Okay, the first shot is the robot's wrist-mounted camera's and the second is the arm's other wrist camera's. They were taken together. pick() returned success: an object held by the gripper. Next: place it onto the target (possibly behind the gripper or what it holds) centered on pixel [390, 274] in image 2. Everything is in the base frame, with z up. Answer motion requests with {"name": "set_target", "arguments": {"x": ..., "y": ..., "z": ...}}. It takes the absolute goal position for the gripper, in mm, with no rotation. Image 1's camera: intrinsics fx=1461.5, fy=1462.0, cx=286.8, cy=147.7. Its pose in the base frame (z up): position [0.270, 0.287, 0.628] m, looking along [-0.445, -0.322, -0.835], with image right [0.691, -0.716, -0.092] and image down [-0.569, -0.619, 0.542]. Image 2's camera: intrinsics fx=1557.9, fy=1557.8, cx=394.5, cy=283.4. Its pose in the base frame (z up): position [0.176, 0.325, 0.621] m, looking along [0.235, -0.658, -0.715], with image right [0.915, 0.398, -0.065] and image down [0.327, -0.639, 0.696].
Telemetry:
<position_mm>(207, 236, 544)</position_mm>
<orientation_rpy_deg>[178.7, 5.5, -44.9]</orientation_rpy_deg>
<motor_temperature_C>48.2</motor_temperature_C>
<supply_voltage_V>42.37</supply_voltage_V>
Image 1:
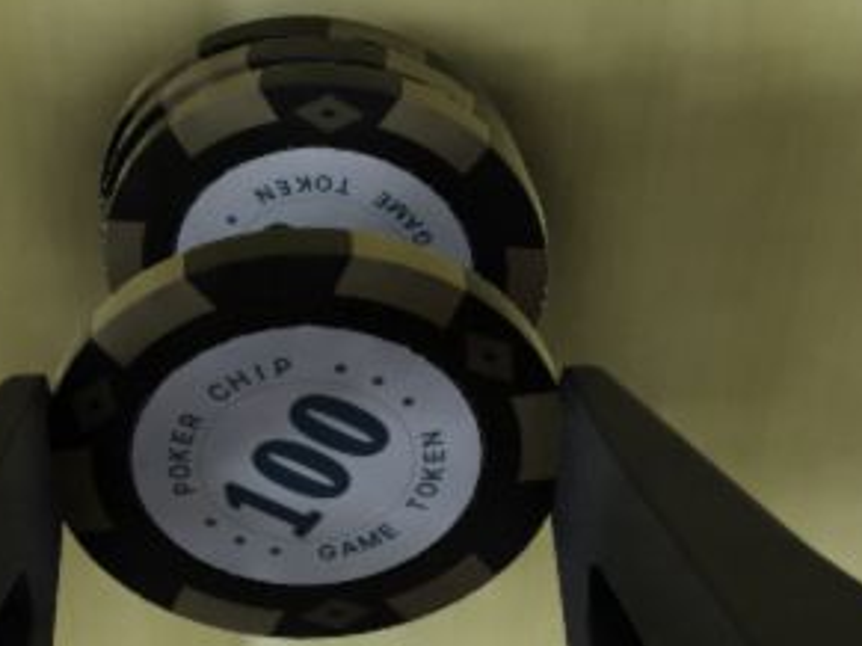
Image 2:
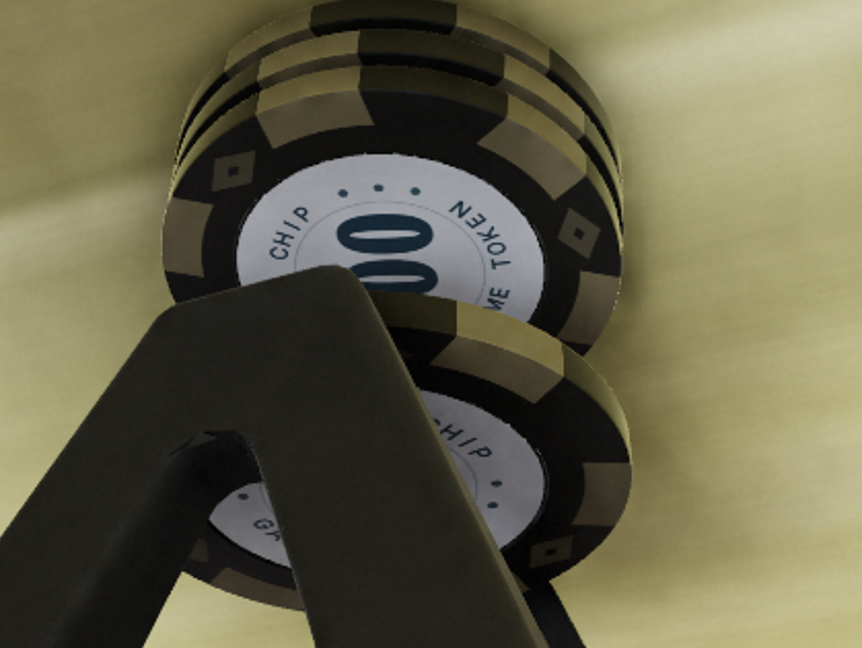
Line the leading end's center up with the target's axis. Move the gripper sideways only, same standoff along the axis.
{"name": "set_target", "arguments": {"x": 207, "y": 236, "z": 544}}

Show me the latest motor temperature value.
48.2 C

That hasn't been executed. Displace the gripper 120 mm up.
{"name": "set_target", "arguments": {"x": 207, "y": 236, "z": 664}}
